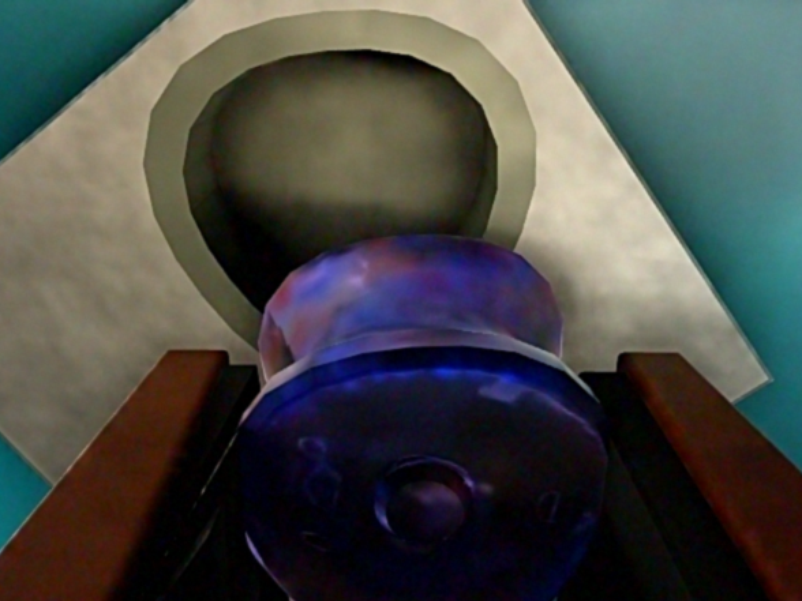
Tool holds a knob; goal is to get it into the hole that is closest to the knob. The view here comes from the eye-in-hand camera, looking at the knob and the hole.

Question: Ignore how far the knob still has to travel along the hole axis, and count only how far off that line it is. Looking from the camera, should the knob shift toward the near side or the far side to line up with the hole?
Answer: Near side
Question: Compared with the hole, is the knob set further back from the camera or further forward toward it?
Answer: Further back
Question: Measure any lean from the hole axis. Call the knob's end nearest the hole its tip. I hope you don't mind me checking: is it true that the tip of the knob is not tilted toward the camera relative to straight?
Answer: No
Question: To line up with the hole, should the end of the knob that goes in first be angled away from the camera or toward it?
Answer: away
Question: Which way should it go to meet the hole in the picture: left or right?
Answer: Left
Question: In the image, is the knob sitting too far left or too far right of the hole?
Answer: Right
